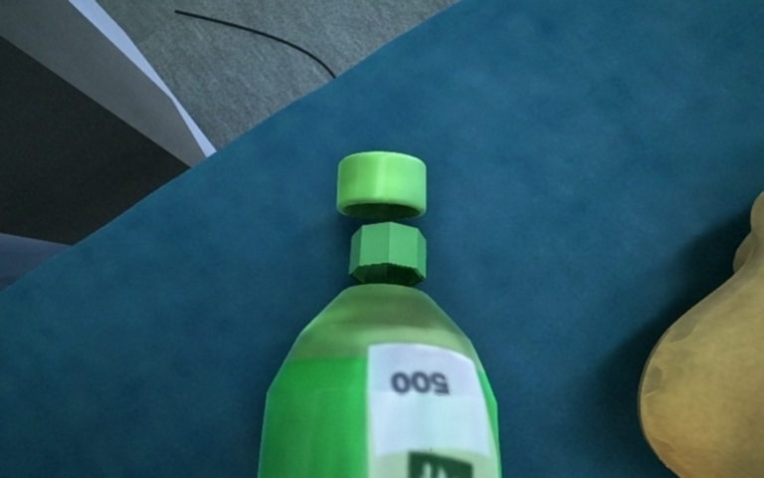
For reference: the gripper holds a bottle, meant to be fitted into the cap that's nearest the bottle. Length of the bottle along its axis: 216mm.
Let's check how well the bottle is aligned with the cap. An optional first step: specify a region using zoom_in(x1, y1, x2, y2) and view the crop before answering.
zoom_in(180, 118, 540, 478)
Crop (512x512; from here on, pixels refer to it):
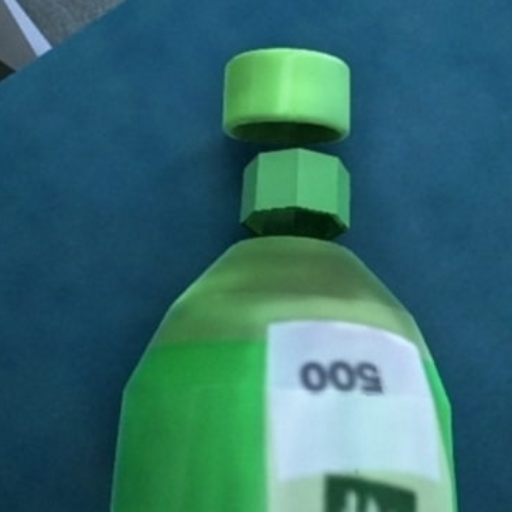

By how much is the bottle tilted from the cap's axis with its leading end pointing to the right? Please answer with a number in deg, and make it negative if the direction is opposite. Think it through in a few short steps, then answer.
Leading end at (297, 171)
50 mm back along its center line: (286, 385)
If it were straight, that would be at (289, 383)
The difference has a component of 3.2 px to the left
At about 4.49 px/mm, that's 3.2 / 4.49 = 0.7 mm
Its rear end leans asin(0.7 / 50) = 1° that way, so its leading end points to the right
Answer: 1

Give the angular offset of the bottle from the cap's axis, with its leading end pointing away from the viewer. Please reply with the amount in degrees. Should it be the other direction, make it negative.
16

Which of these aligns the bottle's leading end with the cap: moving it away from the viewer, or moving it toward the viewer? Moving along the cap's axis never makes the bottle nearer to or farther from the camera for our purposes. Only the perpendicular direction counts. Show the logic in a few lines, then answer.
Leading end at (297, 171), cap at (286, 133)
Gap along the axis ≈ 8.8 mm
Pushed straight in, it lands at (298, 136)
Its miss has a component of 2.9 px away from the viewer
Scale that way ≈ 0.84 px/mm
Offset = 2.9 / 0.84 = 3.5 mm
Answer: toward
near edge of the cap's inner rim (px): (285, 120)
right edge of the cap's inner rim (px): (342, 135)
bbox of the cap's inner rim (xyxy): [229, 120, 341, 144]
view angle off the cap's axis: 78°
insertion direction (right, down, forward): [0.04, -0.99, 0.15]
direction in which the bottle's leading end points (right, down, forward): [0.05, -0.91, 0.42]
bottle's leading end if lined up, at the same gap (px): (284, 169)
